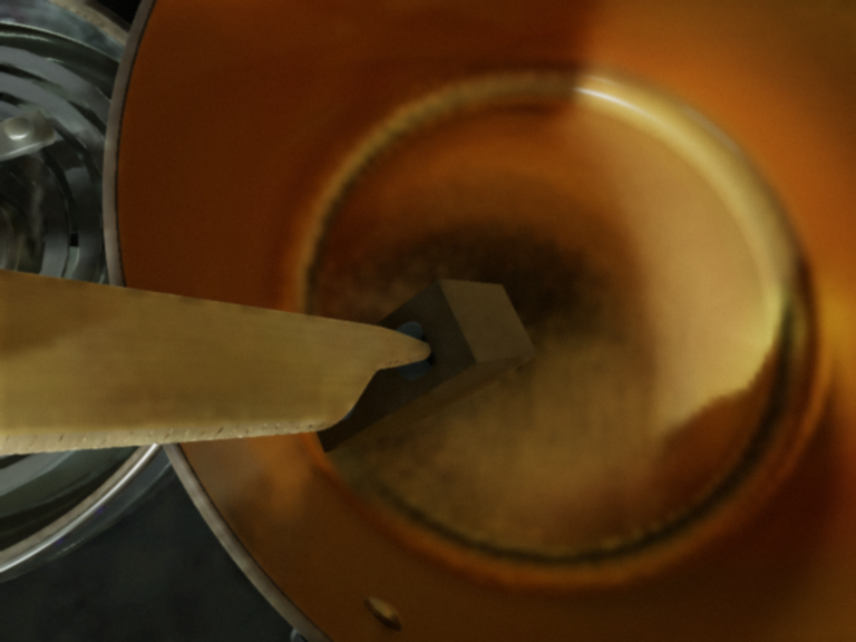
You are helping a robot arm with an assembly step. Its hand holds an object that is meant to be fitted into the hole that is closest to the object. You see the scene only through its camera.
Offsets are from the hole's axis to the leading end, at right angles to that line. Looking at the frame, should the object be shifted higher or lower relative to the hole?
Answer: Higher
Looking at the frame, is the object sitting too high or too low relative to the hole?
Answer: Too low
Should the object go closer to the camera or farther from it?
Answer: Farther
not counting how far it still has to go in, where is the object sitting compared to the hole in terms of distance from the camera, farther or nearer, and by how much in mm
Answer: nearer, 5.0 mm
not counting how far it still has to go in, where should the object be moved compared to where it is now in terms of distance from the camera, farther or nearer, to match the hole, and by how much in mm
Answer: farther, 5.0 mm
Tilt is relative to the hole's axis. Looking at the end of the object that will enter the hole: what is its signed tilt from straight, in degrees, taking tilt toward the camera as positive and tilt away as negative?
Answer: -1.9°
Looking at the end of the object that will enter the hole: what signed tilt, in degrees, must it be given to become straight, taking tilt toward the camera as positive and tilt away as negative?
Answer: 1.9°
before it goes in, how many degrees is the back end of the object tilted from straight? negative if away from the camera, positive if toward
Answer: +1.9°
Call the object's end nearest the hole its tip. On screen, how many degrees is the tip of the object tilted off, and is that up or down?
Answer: 5.4°, down
